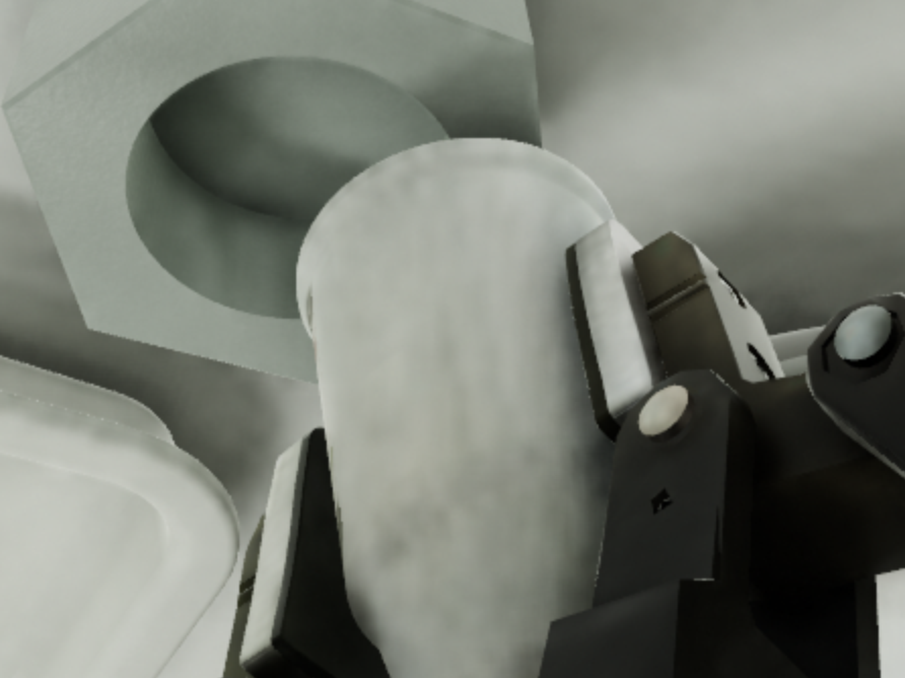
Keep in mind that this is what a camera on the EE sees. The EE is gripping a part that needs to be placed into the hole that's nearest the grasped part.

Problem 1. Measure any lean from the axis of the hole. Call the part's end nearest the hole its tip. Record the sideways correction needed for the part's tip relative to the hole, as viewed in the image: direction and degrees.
Right, 4.7°
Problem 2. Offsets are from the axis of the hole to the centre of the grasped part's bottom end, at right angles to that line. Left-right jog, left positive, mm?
21.7 mm
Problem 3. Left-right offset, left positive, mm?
-21.7 mm
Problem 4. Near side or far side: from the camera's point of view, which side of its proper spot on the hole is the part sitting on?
Far side
